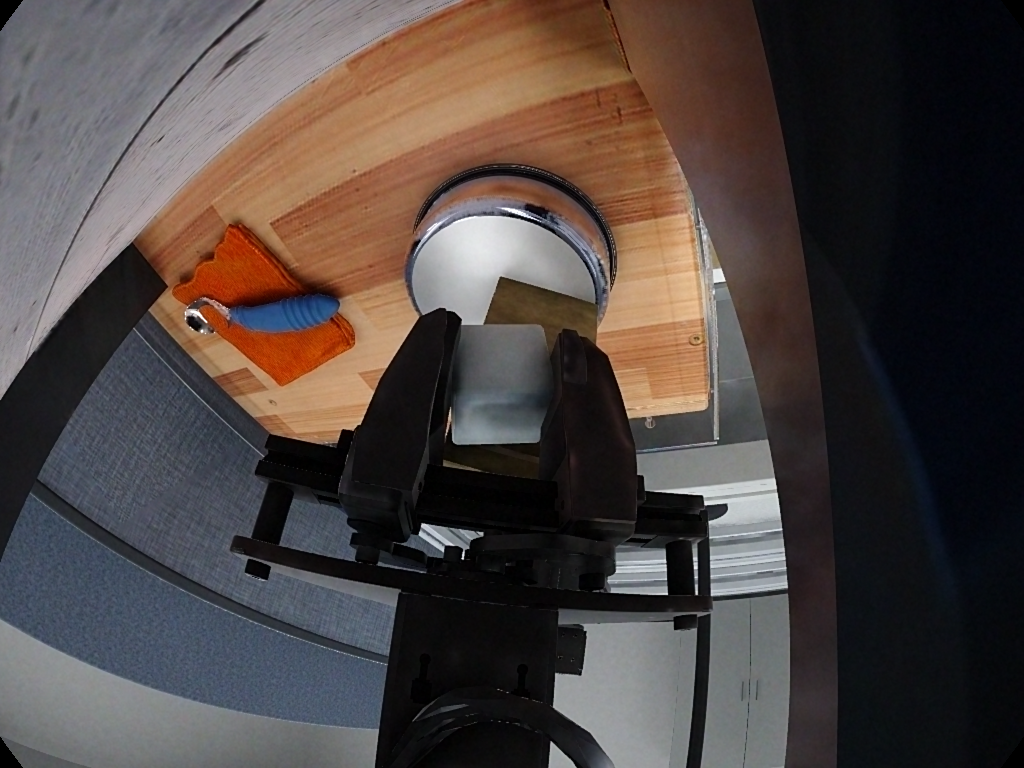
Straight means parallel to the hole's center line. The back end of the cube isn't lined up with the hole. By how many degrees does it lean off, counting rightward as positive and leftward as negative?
-5°
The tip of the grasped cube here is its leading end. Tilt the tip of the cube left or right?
Left
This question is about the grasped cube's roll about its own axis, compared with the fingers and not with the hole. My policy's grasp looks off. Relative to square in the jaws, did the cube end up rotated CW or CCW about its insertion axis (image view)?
CCW
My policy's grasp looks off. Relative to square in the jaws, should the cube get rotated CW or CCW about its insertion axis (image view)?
CW
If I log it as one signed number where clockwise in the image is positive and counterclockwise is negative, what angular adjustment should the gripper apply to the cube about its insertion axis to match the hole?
17°
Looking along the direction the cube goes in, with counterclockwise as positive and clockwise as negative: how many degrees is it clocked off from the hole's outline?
17°
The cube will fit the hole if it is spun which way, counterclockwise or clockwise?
clockwise
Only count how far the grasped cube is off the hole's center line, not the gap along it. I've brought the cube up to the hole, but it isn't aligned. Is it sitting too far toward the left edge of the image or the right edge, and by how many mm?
The left edge, 9.3 mm
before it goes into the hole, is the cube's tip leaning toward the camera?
no
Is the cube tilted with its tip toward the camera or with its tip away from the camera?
It's tilted 2° with its tip away from the camera.
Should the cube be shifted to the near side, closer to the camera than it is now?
No
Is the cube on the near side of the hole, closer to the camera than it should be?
Yes
